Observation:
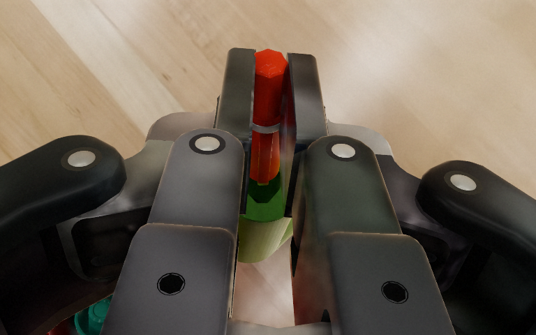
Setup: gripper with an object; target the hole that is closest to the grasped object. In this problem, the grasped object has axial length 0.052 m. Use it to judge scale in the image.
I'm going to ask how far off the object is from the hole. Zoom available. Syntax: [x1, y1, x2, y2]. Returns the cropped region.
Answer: [180, 50, 320, 190]
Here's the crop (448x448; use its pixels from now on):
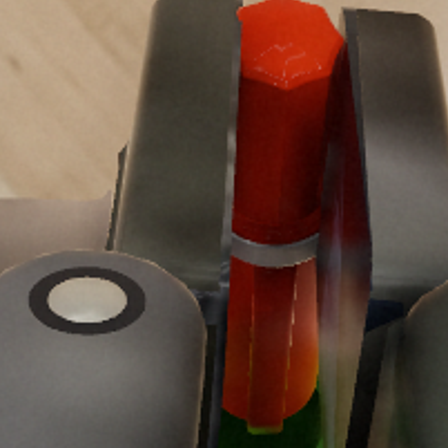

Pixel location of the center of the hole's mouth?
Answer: (259, 421)

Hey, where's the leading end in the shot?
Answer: (262, 381)

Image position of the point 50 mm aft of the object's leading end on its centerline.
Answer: (283, 63)

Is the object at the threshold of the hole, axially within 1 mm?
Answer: yes

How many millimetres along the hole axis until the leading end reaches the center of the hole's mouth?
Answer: 0.5 mm

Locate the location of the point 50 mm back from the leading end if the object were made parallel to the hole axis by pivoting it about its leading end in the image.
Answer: (340, 65)

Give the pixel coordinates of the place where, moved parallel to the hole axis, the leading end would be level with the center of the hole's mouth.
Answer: (261, 383)

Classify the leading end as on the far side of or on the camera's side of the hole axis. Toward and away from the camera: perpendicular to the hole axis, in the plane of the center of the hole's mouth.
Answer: far side

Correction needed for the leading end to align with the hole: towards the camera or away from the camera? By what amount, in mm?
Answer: towards, 4.4 mm

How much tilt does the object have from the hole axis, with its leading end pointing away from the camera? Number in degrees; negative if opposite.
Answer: 1
